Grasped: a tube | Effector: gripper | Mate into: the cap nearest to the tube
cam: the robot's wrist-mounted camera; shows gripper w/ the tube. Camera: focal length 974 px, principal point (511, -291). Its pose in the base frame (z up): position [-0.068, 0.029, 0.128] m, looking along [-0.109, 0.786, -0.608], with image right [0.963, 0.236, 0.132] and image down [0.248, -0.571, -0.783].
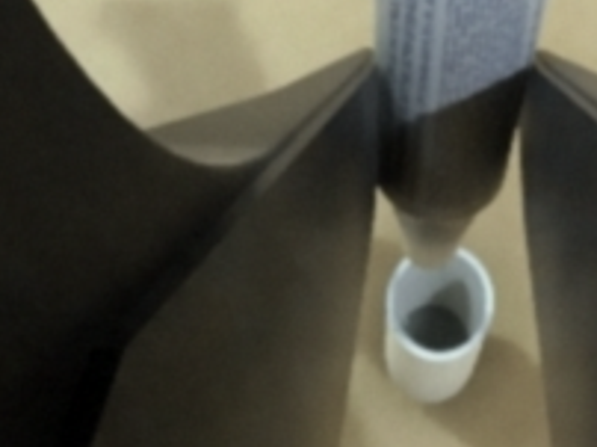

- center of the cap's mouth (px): (440, 299)
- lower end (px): (430, 246)
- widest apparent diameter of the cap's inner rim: 100 px
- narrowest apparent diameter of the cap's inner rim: 91 px
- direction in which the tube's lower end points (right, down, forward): [-0.12, 0.88, 0.46]
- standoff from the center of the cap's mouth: 20.6 mm
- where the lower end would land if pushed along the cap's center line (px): (417, 313)
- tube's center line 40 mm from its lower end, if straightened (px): (462, 68)
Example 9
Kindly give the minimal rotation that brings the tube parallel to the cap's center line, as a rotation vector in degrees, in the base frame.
[10, 3, 0]
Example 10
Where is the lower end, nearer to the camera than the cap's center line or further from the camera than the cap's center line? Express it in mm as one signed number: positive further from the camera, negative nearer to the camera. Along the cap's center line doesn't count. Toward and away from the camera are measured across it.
-2.4
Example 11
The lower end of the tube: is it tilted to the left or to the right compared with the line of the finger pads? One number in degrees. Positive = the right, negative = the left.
-3
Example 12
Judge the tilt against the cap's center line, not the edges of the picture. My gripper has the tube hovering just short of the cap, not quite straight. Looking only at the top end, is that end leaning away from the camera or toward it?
Away from the camera.
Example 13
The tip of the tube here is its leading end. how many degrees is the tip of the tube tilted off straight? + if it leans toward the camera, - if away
+10°
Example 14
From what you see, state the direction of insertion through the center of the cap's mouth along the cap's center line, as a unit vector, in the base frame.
[0.00, 0.00, -1.00]
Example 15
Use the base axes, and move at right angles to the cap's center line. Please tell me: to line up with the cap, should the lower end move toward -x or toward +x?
+x
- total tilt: 10°
